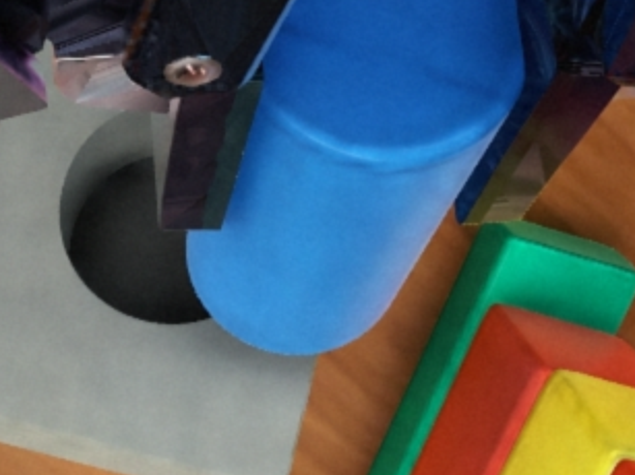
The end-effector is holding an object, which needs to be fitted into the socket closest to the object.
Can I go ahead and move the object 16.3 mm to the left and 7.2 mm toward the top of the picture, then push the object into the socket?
No. Tilt the object's back end 3.0 deg to the left and 7.9 deg toward the bottom of the picture, pivoting on its leading end. Then make that move, and guide it straight in.
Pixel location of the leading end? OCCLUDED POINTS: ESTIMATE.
(293, 252)
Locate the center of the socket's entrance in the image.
(173, 209)
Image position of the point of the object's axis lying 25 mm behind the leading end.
(324, 177)
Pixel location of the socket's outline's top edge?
(172, 98)
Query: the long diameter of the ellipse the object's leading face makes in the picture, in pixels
217 px
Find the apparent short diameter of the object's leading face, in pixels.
202 px
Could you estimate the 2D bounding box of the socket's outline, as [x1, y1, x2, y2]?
[59, 98, 288, 324]
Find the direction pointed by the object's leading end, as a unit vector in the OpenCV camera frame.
[-0.02, 0.30, 0.95]
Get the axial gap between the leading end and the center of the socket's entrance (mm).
3.6 mm
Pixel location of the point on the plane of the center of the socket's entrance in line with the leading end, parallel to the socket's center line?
(291, 258)
